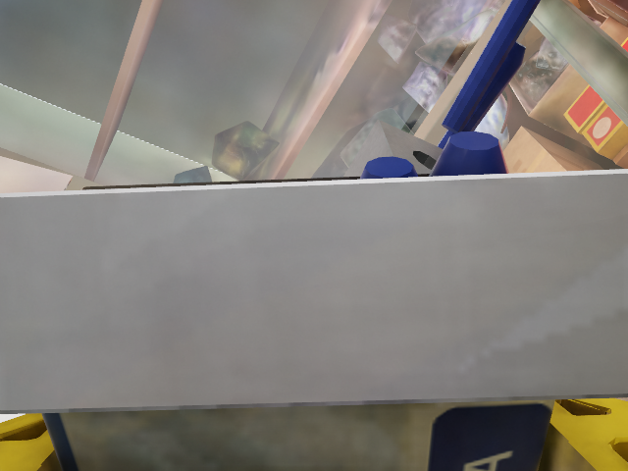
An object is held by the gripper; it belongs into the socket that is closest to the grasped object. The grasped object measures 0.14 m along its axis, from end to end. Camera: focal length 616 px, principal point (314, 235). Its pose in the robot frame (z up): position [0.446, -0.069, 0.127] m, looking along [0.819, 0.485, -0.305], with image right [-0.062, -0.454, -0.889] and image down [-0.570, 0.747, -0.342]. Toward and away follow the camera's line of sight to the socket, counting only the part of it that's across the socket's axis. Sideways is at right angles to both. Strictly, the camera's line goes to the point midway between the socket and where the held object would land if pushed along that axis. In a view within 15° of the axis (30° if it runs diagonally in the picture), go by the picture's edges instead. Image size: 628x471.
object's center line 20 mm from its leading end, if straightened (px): (482, 81)
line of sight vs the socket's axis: 73°
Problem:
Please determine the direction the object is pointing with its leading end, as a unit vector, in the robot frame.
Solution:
[-0.37, 0.92, 0.11]
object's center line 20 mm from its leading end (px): (478, 80)
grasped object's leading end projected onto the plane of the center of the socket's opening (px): (430, 158)
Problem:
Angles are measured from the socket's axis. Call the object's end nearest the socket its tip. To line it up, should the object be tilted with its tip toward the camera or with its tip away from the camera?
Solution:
Tilt it 22° with its tip away from the camera.
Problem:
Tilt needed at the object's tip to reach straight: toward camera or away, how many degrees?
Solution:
Away, 22°
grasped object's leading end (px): (450, 129)
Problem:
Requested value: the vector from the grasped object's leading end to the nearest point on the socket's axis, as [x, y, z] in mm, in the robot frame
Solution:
[-4.0, 0.0, 2.0]
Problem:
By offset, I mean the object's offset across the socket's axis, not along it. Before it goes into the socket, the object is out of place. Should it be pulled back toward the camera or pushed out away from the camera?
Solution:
Pulled back
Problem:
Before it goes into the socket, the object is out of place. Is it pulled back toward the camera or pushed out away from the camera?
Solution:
Pushed out
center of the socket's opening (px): (428, 161)
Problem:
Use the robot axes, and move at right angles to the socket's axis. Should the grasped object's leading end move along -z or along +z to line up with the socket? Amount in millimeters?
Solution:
2.0 mm +z
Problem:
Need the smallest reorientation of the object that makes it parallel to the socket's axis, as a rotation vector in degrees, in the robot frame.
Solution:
[-7, 0, -22]
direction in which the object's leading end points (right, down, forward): [-0.49, 0.86, 0.11]
